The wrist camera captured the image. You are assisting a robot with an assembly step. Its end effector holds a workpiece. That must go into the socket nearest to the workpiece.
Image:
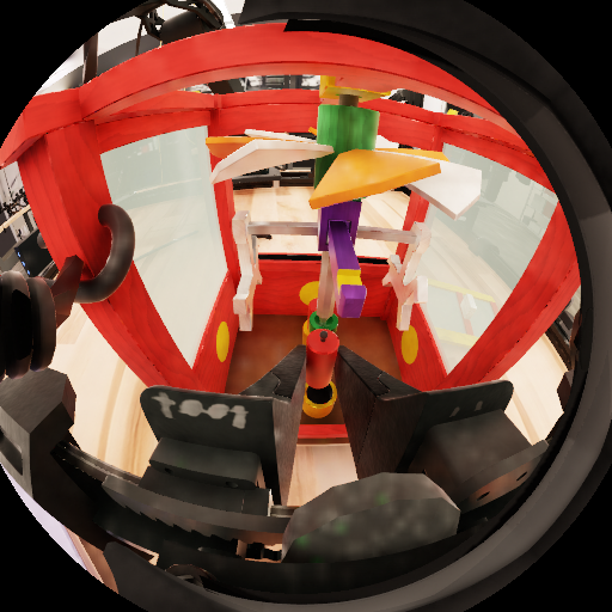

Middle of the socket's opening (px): (319, 391)
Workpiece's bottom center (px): (317, 377)
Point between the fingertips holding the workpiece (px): (319, 356)
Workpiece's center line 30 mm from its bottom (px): (322, 343)
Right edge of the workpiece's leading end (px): (330, 379)
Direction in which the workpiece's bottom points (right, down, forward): [-0.03, 0.73, 0.68]
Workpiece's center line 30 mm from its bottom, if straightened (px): (323, 344)
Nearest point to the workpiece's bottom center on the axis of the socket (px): (321, 381)
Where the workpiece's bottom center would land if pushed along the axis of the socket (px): (316, 388)

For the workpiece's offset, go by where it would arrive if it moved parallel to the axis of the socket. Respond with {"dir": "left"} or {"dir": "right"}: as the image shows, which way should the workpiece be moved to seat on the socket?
{"dir": "right"}

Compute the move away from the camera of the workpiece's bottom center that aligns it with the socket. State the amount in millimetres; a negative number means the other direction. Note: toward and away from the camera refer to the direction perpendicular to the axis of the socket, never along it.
-2.1

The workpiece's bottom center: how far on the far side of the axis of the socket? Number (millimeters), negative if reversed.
2.1
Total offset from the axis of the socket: 3.2 mm
